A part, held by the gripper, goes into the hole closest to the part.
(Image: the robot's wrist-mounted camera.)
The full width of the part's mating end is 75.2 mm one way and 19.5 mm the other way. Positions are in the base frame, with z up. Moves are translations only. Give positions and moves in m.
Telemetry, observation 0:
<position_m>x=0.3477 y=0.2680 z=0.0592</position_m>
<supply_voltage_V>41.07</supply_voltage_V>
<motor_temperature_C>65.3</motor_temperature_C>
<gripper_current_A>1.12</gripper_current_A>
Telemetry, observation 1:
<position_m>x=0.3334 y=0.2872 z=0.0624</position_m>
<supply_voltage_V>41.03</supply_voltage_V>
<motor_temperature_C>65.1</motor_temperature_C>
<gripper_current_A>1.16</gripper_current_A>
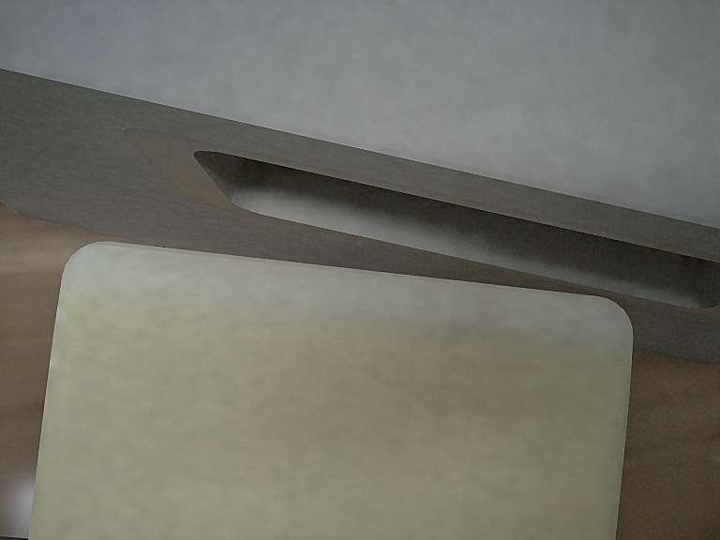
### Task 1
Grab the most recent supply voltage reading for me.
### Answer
41.03 V
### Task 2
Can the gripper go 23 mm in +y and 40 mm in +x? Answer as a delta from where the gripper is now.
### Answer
x=0.0400 y=0.0230 z=0.0000
